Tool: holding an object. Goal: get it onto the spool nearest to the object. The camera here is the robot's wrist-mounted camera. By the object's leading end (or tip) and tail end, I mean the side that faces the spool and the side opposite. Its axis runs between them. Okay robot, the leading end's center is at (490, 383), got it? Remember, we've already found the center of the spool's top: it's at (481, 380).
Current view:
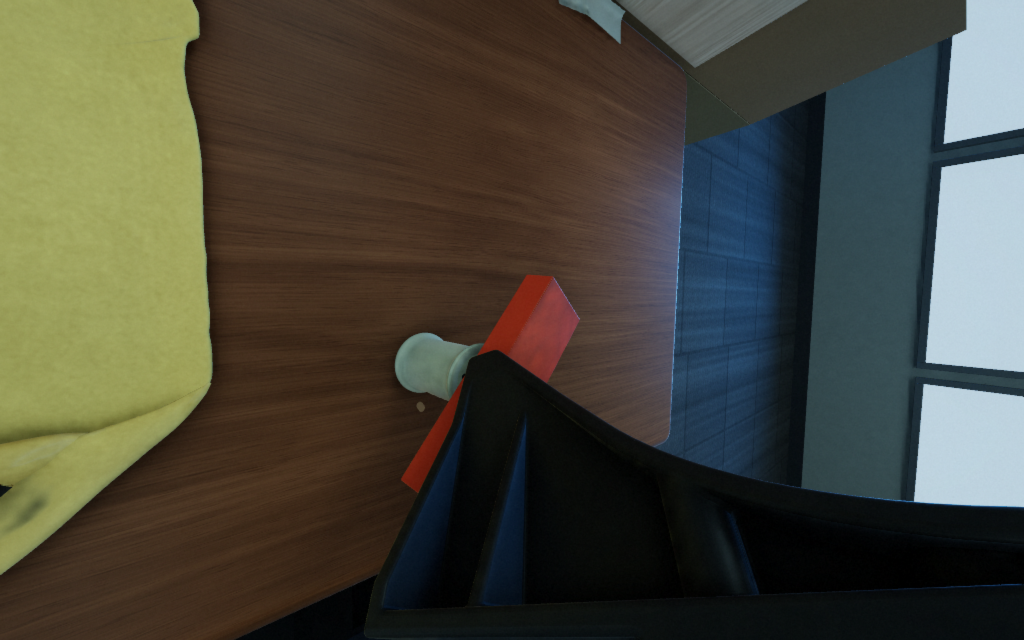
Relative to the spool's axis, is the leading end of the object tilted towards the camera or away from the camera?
towards
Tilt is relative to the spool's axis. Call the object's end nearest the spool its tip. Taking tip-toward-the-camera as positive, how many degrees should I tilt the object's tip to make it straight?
-8.6 degrees
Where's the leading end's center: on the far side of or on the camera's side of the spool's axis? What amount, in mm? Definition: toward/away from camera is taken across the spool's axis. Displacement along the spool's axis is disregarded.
0.5 mm to the camera's side
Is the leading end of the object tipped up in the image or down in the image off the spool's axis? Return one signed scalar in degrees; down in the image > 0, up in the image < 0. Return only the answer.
-1.6
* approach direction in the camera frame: [-0.64, -0.06, 0.76]
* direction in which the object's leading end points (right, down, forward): [-0.74, -0.13, 0.67]
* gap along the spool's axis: 7.0 mm
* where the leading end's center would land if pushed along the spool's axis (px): (480, 380)
